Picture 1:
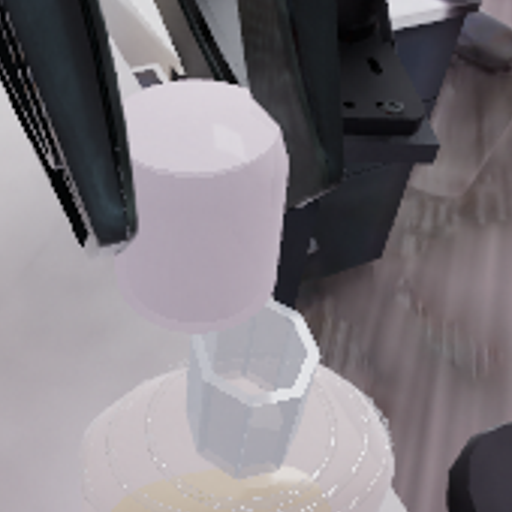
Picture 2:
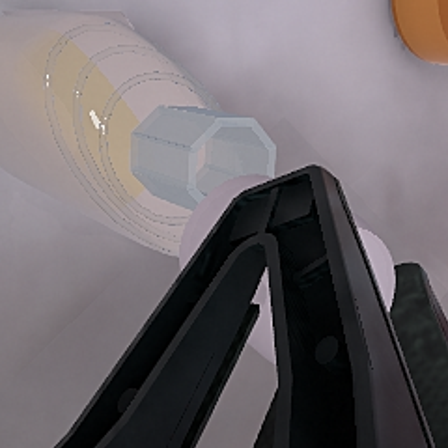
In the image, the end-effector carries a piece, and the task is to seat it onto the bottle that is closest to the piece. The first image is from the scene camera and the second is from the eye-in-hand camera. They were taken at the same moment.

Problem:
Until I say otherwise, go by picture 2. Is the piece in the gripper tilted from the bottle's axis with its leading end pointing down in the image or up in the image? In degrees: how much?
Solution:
Up, 5°

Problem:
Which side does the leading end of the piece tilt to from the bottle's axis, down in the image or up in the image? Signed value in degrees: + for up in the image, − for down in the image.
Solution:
5

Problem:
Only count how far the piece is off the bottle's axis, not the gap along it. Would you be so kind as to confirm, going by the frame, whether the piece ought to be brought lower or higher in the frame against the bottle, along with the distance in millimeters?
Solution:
Higher, 10.1 mm

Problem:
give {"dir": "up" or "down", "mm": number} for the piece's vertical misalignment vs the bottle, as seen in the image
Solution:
{"dir": "down", "mm": 10.1}

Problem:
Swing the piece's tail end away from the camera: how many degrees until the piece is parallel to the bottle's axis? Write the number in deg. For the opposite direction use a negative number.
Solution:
1
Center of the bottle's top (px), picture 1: (254, 344)
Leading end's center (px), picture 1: (195, 267)
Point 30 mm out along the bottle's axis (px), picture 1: (285, 173)
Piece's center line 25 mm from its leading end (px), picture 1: (193, 105)
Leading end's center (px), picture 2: (245, 243)
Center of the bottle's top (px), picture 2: (233, 167)
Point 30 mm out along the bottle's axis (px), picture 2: (359, 203)
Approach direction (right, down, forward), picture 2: [-0.63, -0.11, 0.77]
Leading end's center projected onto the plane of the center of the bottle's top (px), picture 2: (220, 233)
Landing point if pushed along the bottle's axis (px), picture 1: (193, 300)

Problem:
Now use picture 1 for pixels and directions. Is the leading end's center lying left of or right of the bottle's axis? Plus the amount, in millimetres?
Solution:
Left, 8.9 mm
